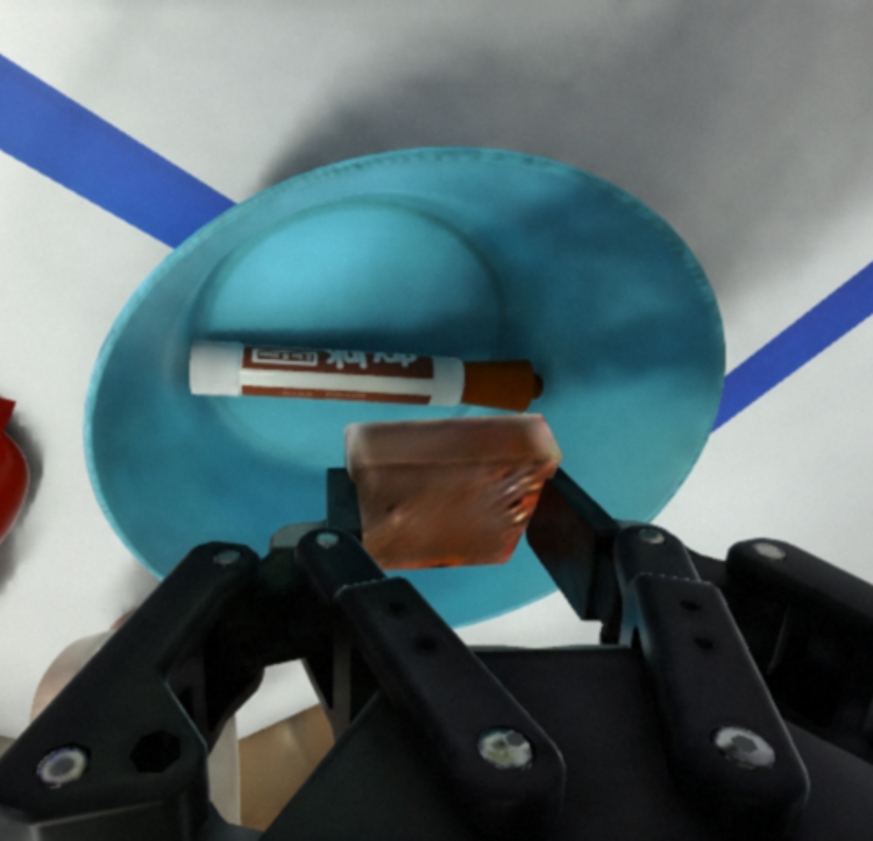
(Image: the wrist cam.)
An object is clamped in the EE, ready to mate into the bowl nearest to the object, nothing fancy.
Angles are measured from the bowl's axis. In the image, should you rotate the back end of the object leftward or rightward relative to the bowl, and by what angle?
Rightward, 2°
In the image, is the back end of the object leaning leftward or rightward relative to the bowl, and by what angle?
Leftward, 2°
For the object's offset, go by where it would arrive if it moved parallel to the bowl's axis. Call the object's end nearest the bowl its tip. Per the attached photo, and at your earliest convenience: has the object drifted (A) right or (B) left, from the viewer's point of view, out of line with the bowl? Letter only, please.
A
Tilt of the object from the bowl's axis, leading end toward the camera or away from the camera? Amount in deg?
Toward, 1°
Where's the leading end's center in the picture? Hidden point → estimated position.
(435,476)
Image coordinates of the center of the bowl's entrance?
(404,470)
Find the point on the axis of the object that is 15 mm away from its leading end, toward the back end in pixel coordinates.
(446,518)
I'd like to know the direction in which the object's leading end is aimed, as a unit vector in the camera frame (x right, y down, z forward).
[-0.05, -0.67, 0.74]
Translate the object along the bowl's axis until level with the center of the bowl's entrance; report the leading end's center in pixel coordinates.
(429,458)
